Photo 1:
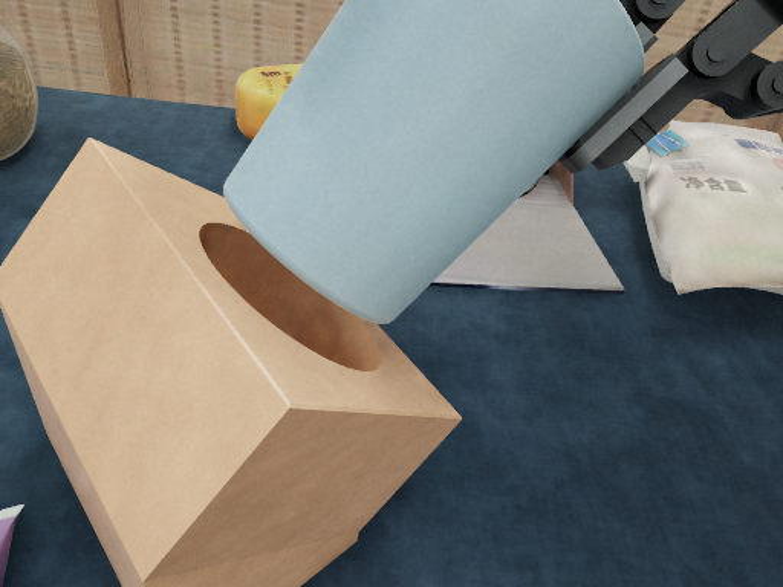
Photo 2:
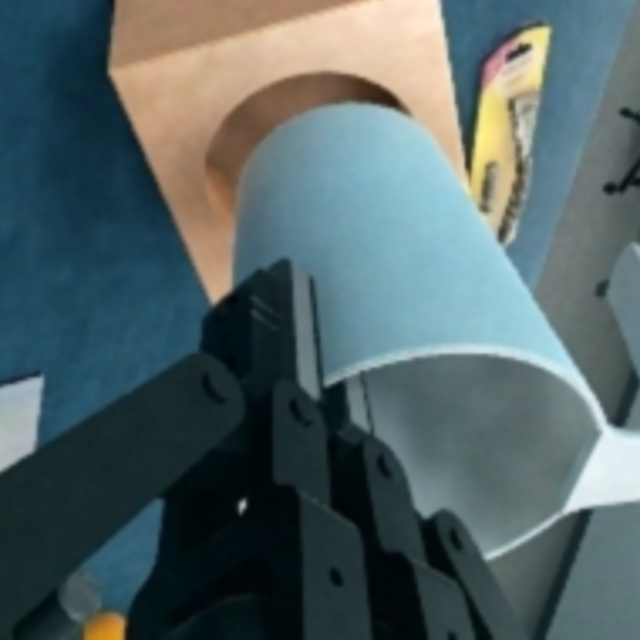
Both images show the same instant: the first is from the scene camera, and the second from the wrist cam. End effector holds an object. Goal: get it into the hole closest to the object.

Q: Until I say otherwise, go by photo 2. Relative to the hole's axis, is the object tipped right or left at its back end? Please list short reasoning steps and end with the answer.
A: Leading end at (342, 191)
50 mm back along its center line: (372, 305)
If it were straight, that would be at (378, 303)
The difference has a component of 7.0 px left
At about 3.86 px/mm, that's 7.0 / 3.86 = 1.8 mm
Its back end leans asin(1.8 / 50) = 2° that way, so its leading end points right
=> left
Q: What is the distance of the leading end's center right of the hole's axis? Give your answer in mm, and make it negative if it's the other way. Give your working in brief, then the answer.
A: Leading end at (342, 191), hole at (316, 170)
Gap along the axis ≈ 13.3 mm
Pushed straight in, it lands at (335, 167)
Its miss has a component of 18.9 px right
Scale that way ≈ 3.11 px/mm
Offset = 18.9 / 3.11 = 6.1 mm
=> 6.1
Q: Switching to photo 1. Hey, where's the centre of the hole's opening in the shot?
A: (295, 294)
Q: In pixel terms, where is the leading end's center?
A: (308, 256)
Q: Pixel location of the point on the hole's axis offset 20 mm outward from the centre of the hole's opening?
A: (334, 246)
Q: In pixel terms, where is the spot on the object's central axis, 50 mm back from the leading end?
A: (413, 128)
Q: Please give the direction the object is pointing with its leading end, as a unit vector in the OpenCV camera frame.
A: [-0.65, 0.75, 0.16]
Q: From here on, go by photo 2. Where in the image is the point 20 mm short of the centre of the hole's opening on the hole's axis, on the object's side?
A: (327, 207)
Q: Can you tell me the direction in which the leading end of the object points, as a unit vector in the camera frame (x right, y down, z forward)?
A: [-0.17, -0.56, 0.81]
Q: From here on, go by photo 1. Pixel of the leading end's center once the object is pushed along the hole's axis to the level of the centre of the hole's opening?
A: (282, 288)
